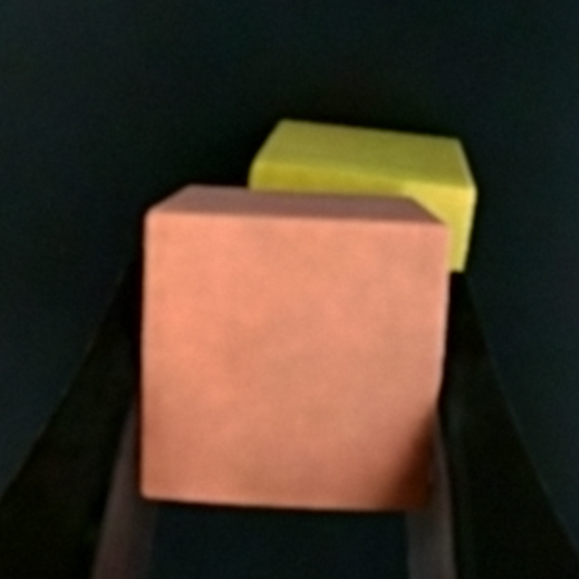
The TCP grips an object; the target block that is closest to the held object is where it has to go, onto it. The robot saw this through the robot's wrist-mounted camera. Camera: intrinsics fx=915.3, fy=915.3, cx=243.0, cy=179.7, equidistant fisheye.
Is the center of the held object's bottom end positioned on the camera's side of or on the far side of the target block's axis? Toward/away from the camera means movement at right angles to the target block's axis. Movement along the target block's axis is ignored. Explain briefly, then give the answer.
Leading end at (295, 305), target block at (348, 280)
Gap along the axis ≈ 6.2 mm
Pushed straight on, it lands at (299, 291)
Its miss has a component of 21.8 px away from the camera
Scale that way ≈ 5.93 px/mm
Offset = 21.8 / 5.93 = 3.7 mm
So: Far side

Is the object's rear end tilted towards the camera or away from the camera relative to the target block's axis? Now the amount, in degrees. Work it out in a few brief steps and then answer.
If it were straight, the object would be seen about 23° from end-on
It's seen about 12° from end-on
Its rear end leans 23 - 12 = 11° towards the camera, so its leading end points away from the camera
So: Towards, 11°

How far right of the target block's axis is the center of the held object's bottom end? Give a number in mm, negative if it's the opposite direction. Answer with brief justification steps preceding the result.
Leading end at (295, 305), target block at (348, 280)
Gap along the axis ≈ 6.2 mm
Pushed straight on, it lands at (299, 291)
Its miss has a component of 45.6 px left
Scale that way ≈ 6.36 px/mm
Offset = 45.6 / 6.36 = 7.2 mm
So: -7.2

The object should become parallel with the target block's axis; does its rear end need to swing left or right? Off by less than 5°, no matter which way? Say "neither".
neither

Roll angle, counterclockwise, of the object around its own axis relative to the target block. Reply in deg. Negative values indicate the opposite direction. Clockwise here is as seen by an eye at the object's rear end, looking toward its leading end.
4

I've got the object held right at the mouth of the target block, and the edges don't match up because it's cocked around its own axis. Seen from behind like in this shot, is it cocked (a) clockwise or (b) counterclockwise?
b

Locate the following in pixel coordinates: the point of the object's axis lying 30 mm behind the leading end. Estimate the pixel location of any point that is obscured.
(293, 358)

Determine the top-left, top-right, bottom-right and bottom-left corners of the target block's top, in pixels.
(248, 159), (476, 187), (441, 391), (230, 362)

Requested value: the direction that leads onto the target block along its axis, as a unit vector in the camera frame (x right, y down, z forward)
[0.16, -0.25, 0.96]

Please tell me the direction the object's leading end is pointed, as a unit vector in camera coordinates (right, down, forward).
[0.06, -0.08, 1.00]
